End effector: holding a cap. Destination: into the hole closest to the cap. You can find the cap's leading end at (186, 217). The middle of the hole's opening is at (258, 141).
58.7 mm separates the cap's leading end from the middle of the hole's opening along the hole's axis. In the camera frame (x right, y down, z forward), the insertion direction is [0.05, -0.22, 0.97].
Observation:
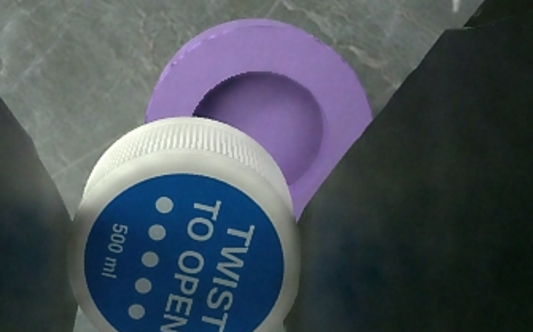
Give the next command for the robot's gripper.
Shift the cap 15.0 mm to the right and 4.0 mm toward the bottom of the picture. Then slide it straight in.

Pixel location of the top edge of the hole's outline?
(260, 71)

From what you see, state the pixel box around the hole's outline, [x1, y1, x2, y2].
[187, 71, 329, 207]

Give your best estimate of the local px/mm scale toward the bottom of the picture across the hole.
4.1

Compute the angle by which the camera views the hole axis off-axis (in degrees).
16°

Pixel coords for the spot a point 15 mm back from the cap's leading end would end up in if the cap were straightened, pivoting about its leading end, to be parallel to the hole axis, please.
(183, 261)

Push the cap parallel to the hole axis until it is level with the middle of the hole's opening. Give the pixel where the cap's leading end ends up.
(193, 123)

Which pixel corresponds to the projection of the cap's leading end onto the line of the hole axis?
(288, 244)
